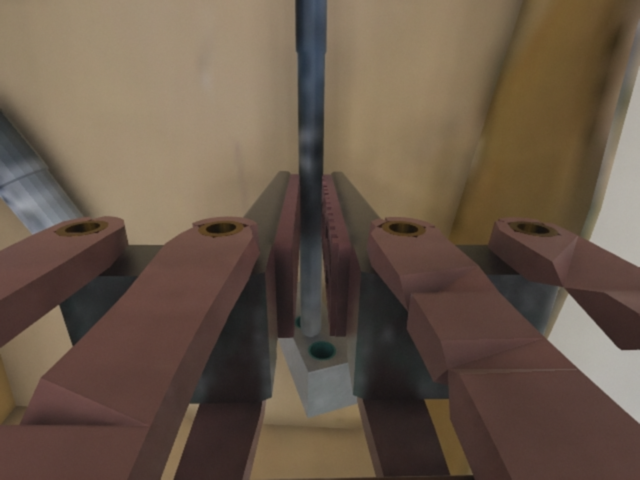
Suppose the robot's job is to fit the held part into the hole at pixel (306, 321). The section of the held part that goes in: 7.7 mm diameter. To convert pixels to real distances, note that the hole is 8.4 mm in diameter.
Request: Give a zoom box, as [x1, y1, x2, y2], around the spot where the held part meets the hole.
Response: [240, 270, 360, 390]
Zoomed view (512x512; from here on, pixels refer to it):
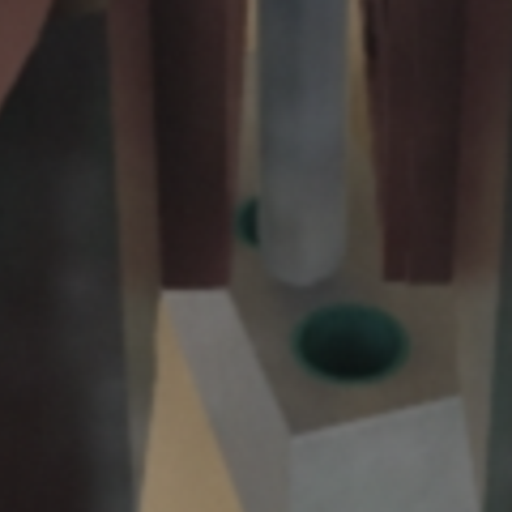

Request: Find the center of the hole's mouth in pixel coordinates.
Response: x=285, y=221

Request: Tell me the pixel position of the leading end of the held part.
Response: x=302, y=262

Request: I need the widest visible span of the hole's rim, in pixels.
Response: 91 px

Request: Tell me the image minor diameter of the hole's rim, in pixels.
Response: 55 px

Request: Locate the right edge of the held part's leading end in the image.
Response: x=346, y=262

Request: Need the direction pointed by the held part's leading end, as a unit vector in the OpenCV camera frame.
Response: [-0.01, 0.92, 0.38]

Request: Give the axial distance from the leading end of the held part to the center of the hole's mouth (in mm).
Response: 0.5 mm

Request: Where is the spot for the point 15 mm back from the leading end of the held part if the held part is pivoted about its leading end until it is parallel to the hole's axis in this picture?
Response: x=304, y=118

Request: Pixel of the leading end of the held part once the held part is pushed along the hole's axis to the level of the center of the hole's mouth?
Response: x=302, y=267

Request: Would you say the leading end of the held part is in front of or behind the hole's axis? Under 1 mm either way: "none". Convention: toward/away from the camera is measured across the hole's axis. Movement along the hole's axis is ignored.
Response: In front

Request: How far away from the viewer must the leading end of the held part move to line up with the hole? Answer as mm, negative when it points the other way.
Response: +6.7

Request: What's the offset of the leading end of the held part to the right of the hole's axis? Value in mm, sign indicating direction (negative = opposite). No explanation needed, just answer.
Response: +1.6

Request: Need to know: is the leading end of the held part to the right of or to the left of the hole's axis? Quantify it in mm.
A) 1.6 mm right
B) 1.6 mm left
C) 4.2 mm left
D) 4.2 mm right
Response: A
